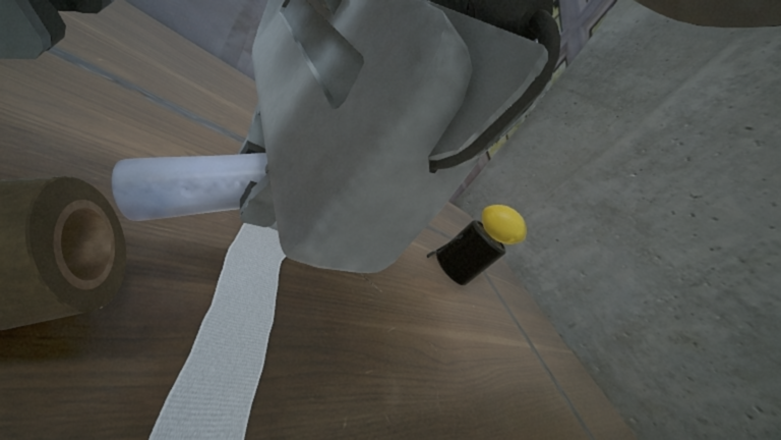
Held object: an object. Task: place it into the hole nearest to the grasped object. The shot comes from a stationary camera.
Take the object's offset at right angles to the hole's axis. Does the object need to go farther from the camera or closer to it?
Closer to the camera, by 13 mm.
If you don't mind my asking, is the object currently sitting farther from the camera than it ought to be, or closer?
farther
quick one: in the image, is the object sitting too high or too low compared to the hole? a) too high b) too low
a
